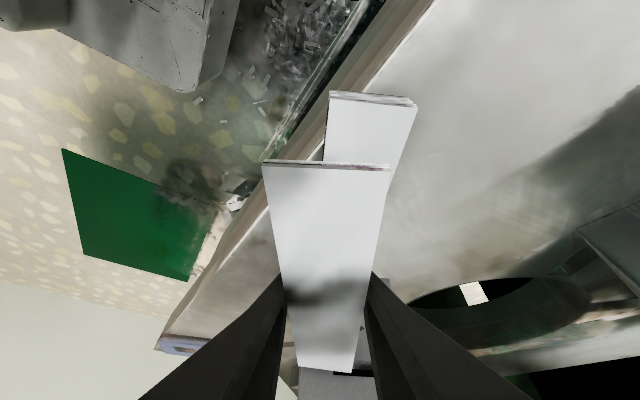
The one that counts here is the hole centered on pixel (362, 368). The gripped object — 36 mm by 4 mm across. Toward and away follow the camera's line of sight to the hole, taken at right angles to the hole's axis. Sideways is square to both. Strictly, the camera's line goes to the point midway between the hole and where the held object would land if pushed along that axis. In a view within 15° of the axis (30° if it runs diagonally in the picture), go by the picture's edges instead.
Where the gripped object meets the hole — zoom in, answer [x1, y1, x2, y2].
[220, 170, 450, 400]
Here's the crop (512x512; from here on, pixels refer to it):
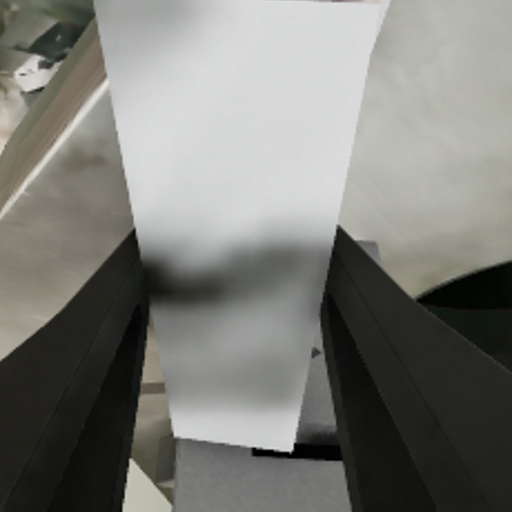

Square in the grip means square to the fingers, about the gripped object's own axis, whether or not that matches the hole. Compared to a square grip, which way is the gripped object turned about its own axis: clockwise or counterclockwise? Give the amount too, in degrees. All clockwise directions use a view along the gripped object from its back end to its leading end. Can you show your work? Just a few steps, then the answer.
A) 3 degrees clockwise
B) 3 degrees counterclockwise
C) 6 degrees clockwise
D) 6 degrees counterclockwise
Across its leading end, its midline runs from (175, 428) to (292, 444)
Square in the fingers, that would run from (174, 436) to (291, 436)
So it's rolled about 6° clockwise
So: C

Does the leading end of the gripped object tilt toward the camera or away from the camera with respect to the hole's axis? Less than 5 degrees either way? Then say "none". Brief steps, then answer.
Leading end at (233, 436)
50 mm back along its center line: (233, 361)
If it were straight, that would be at (253, 383)
The difference has a component of 2.7 px away from the camera
At about 4.27 px/mm, that's 2.7 / 4.27 = 0.6 mm
Its back end leans asin(0.6 / 50) = 1° that way, so its leading end points toward the camera
So: none

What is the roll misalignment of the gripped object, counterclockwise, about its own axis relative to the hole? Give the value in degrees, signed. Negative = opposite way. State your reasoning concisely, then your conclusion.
Across its leading end, its midline runs from (175, 428) to (292, 444)
Matched to the hole, that would run from (174, 434) to (292, 438)
So it's rolled about 5° clockwise
So: -5

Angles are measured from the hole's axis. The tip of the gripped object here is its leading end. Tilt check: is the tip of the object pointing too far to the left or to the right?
right

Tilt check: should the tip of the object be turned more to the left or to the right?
left

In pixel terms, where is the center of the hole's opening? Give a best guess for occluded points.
(317, 441)

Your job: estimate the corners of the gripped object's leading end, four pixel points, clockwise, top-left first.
(176, 421), (292, 436), (292, 452), (174, 436)

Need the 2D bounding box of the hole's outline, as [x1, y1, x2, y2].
[251, 419, 385, 464]

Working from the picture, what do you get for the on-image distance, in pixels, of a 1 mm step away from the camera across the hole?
3.4

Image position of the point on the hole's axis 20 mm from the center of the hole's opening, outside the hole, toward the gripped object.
(332, 424)

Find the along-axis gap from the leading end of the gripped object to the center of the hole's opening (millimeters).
2.0

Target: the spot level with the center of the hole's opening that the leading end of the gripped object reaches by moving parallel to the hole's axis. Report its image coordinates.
(232, 438)

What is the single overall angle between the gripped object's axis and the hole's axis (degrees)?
8
